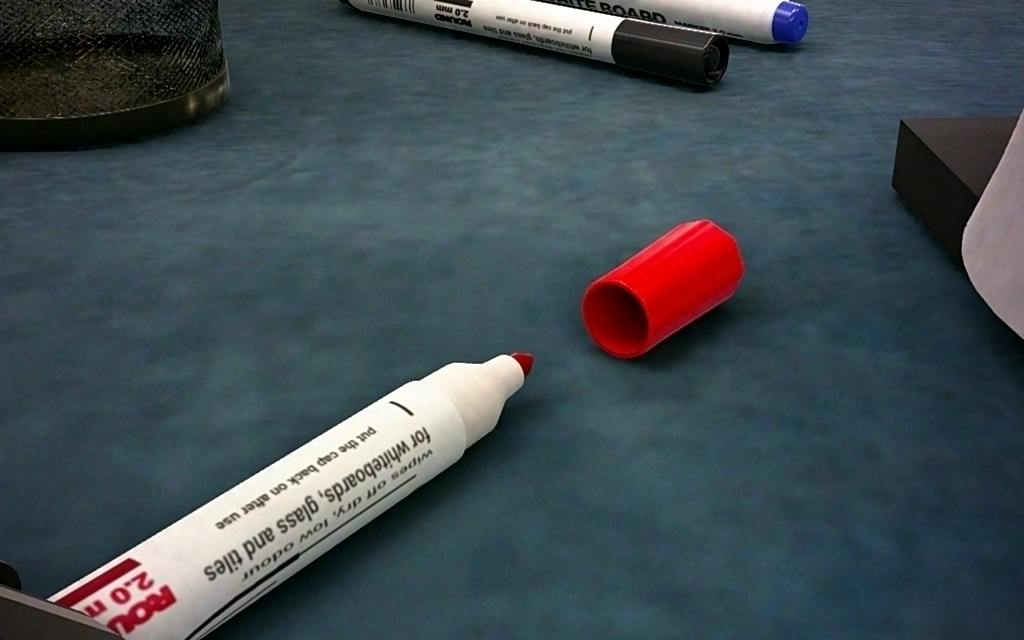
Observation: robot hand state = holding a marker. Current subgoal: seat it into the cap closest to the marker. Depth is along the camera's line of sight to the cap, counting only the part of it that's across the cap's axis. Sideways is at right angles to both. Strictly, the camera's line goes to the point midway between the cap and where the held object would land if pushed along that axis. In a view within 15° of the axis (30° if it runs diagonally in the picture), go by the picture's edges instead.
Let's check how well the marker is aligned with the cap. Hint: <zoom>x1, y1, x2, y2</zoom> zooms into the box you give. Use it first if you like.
<zoom>390, 200, 690, 500</zoom>
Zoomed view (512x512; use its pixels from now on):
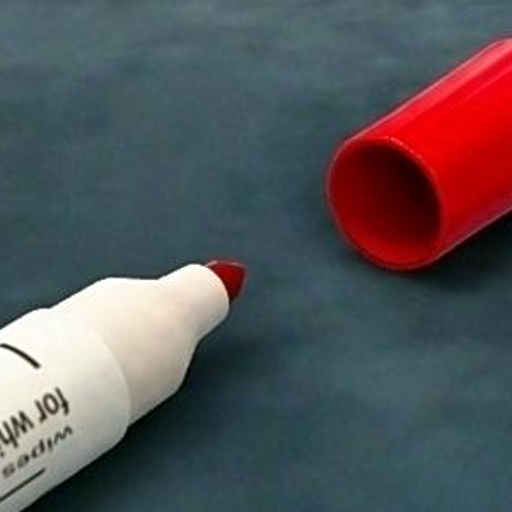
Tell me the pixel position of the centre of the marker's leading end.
[239, 271]
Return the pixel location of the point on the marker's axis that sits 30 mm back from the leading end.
[42, 398]
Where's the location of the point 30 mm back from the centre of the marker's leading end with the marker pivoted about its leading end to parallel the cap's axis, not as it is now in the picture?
[41, 398]
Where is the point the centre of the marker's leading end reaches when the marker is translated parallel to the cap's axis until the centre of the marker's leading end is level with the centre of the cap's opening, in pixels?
[344, 203]
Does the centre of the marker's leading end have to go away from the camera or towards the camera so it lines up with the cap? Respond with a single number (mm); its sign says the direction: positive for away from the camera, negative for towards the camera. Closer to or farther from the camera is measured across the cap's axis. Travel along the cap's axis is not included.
-5.0
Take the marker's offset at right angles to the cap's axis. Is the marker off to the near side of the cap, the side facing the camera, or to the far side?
far
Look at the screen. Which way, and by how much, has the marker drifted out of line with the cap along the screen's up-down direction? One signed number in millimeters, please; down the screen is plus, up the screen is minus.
-2.5 mm
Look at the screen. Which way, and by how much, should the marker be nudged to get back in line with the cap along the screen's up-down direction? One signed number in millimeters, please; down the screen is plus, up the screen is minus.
+2.5 mm
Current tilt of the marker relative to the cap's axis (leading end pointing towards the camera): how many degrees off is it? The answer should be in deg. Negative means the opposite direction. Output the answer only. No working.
0
